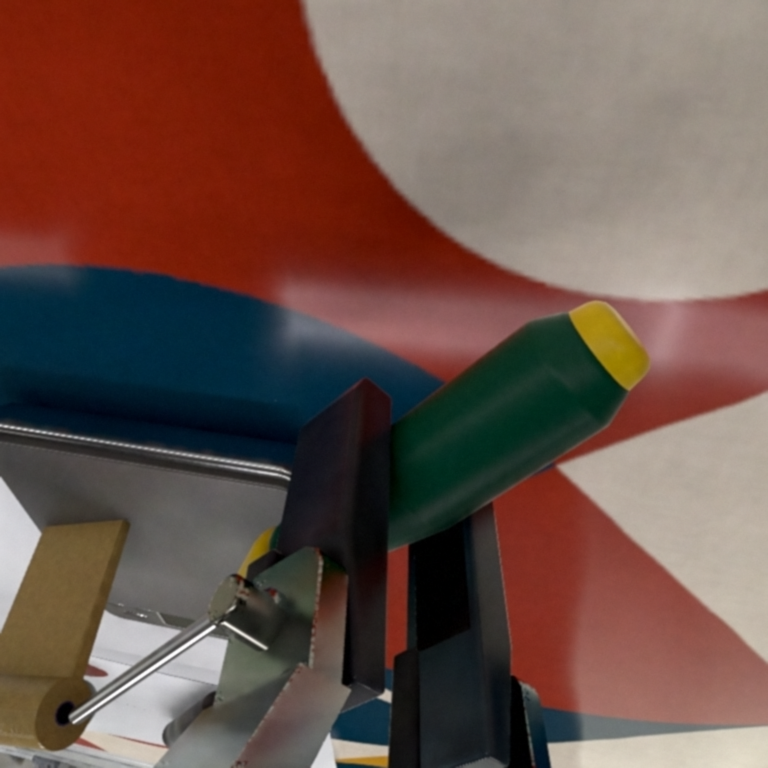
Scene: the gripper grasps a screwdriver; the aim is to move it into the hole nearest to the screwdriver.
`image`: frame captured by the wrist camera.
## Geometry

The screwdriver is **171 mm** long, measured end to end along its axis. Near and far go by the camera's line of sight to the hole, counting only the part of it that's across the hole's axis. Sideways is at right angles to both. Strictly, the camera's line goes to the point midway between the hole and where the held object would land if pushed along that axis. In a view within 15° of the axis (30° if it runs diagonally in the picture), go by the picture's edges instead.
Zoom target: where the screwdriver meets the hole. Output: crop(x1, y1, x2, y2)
crop(10, 628, 150, 768)
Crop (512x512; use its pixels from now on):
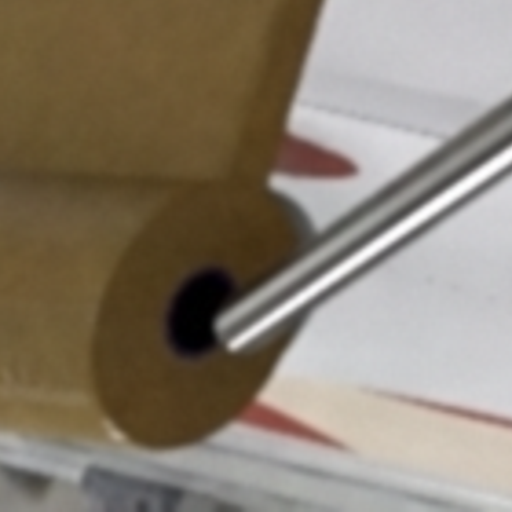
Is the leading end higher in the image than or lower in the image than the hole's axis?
Lower
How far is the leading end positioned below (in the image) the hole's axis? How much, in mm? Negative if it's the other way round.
+0.6
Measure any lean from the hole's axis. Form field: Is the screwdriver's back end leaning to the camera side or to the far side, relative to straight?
The back end leans 16° to the camera side.
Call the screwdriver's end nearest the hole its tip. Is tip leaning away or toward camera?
away
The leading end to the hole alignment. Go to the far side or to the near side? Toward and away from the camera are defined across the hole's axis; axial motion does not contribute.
Far side
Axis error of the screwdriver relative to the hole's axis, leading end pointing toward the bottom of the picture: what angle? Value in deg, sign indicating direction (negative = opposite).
+21
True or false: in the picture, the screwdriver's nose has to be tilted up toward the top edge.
True
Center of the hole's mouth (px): [201, 312]
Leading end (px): [238, 325]
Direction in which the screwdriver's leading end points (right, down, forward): [-0.72, 0.57, 0.40]
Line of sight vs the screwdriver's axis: 32°
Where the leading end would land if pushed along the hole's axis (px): [182, 320]
